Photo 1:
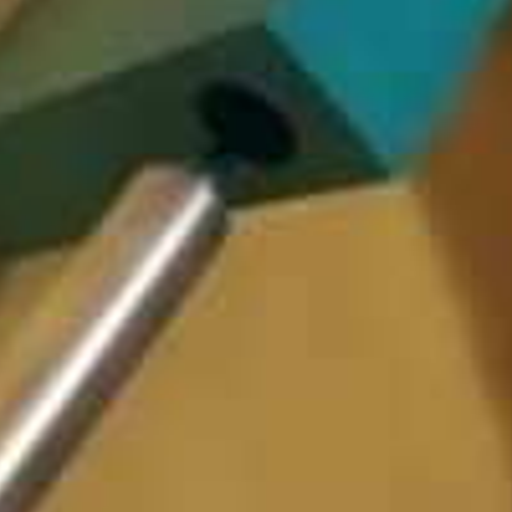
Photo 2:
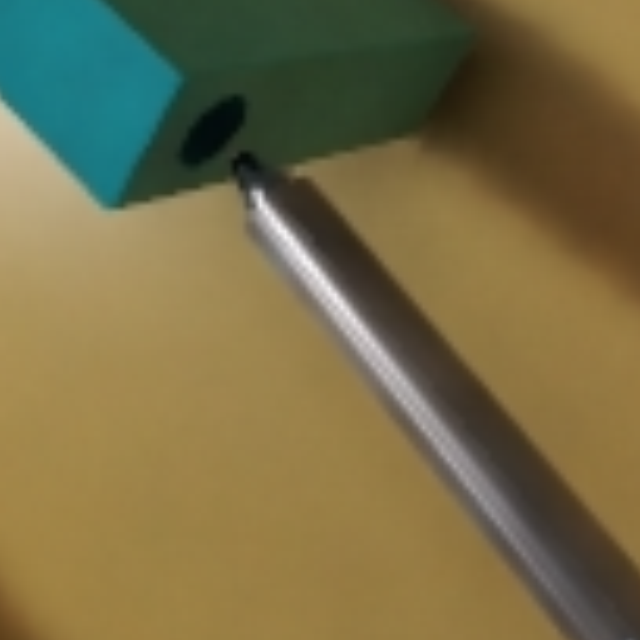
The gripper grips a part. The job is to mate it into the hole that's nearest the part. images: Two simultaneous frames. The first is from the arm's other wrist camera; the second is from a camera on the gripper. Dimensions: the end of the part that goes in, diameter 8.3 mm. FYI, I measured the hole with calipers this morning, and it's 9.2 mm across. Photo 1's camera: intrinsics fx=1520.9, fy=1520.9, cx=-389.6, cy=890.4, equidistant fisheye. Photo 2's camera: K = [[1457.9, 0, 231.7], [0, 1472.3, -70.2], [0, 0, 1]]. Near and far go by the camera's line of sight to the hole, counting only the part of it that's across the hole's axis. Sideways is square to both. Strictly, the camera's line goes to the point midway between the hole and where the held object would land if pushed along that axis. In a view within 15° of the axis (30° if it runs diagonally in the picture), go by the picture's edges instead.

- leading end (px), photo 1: x=222, y=152
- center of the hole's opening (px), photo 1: x=245, y=125
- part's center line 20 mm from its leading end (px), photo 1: x=102, y=316
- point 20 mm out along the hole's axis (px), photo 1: x=125, y=300
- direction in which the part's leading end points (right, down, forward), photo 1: [0.60, -0.80, 0.08]
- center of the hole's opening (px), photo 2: x=213, y=132
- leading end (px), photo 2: x=237, y=155
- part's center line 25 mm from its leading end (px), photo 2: x=396, y=349
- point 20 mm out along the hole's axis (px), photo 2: x=353, y=267
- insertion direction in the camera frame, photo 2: [-0.67, -0.56, 0.49]
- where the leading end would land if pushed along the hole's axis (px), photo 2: x=214, y=133
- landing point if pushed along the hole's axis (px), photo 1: x=241, y=124
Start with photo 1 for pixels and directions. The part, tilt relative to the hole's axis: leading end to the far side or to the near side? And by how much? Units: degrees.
far side, 6.7°
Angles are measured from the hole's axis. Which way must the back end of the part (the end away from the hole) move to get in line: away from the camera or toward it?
Away from the camera
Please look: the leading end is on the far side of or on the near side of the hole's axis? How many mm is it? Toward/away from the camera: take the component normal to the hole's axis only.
0 mm
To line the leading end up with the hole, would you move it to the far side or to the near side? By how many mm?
0 mm
